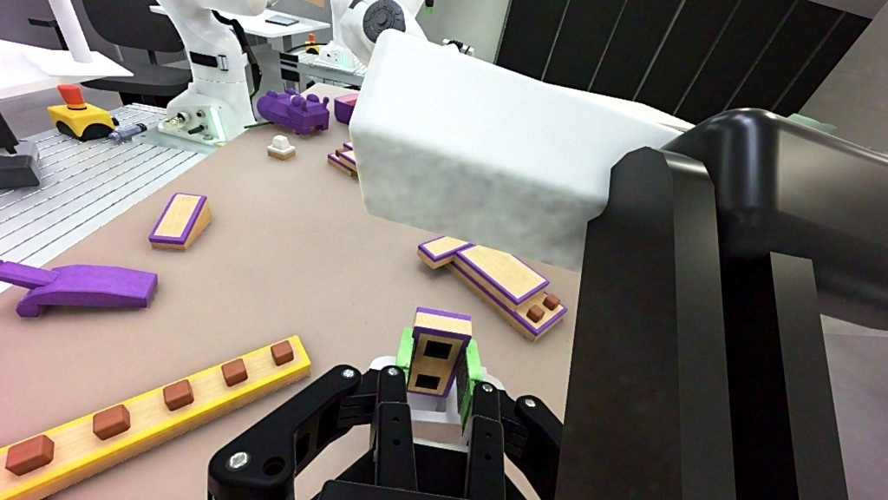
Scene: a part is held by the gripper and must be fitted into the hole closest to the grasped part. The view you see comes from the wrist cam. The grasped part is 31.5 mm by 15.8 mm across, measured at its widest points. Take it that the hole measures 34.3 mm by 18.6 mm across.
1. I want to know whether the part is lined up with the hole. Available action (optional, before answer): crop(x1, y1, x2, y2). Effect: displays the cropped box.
crop(320, 280, 490, 450)
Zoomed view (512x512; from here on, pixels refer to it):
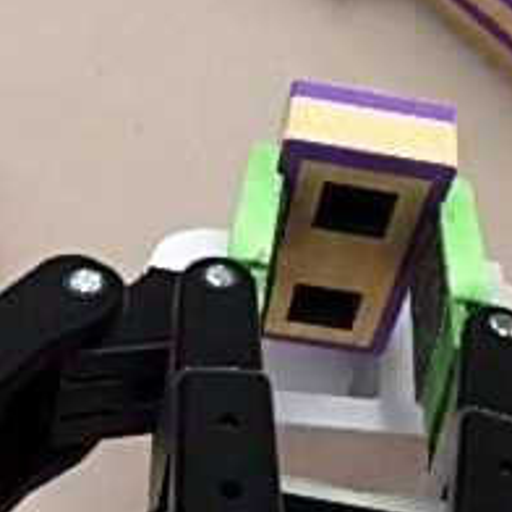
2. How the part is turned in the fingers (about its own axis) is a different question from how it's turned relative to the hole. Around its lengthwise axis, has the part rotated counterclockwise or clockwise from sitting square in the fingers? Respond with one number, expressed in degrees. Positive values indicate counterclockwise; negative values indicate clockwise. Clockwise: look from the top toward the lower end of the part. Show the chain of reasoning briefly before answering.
Across its lower end, its midline runs from [243, 303] to [384, 325]
Square in the fingers, that would run from [243, 302] to [384, 326]
So it's rolled about 1° counterclockwise
So: 1
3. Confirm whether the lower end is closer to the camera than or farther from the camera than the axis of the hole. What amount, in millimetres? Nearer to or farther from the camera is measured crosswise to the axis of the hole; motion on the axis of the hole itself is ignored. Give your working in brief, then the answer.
Lower end at [314, 314], hole at [301, 349]
Gap along the axis ≈ 2.7 mm
Pushed straight in, it lands at [312, 321]
Its miss has a component of 30.3 px farther from the camera
Scale that way ≈ 4.33 px/mm
Offset = 30.3 / 4.33 = 7.0 mm
So: Farther, 7.0 mm
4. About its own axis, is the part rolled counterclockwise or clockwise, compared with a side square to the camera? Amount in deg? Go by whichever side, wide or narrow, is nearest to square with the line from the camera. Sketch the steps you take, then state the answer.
Across its lower end, its midline runs from [243, 303] to [384, 325]
Square to the camera, that would run from [246, 291] to [383, 337]
So it's rolled about 11° counterclockwise
So: Counterclockwise, 11 deg
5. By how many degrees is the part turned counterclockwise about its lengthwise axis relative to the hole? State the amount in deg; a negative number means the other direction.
-3
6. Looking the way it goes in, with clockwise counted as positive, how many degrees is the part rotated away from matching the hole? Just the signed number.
+3
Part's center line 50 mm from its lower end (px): [359, 169]
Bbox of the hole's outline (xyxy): [216, 301, 380, 400]
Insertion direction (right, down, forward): [-0.20, 0.79, 0.59]
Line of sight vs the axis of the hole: 30 deg
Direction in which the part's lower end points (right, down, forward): [-0.21, 0.79, 0.58]
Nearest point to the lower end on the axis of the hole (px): [303, 342]
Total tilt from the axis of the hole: 1 deg
